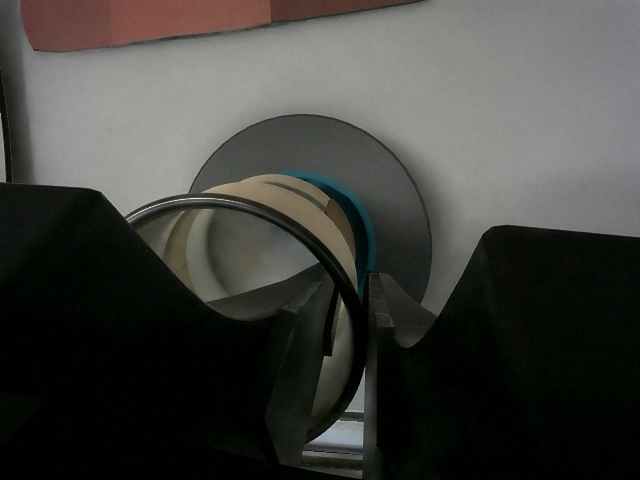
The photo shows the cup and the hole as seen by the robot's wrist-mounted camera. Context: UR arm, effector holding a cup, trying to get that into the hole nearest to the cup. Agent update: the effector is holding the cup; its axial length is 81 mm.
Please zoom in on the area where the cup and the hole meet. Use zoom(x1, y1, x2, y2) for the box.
zoom(170, 60, 450, 340)
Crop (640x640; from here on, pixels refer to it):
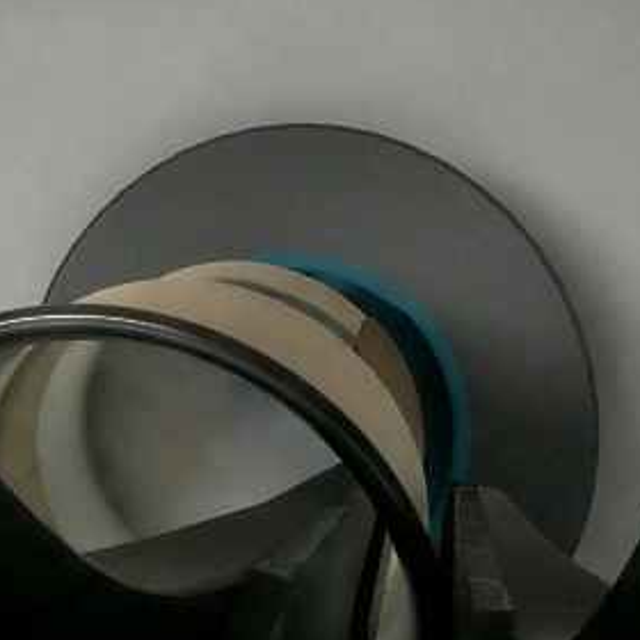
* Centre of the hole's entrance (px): (284, 431)
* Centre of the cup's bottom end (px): (247, 429)
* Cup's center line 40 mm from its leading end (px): (195, 507)
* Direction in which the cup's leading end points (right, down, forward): [0.11, -0.29, 0.95]
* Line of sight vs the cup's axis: 22 degrees
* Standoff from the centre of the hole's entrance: 13.0 mm
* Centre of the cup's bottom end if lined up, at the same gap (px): (264, 436)
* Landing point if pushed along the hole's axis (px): (268, 424)
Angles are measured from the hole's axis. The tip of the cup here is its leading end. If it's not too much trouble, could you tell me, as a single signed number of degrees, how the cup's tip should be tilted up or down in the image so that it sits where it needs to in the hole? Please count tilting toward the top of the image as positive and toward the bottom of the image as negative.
-15°
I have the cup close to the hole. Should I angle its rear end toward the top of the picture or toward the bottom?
Top
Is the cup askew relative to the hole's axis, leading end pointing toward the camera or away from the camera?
Away
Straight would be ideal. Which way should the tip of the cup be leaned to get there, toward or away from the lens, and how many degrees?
Toward the lens, 5°
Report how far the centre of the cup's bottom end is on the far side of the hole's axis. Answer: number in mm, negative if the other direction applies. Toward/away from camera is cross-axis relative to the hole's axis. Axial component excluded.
3.2
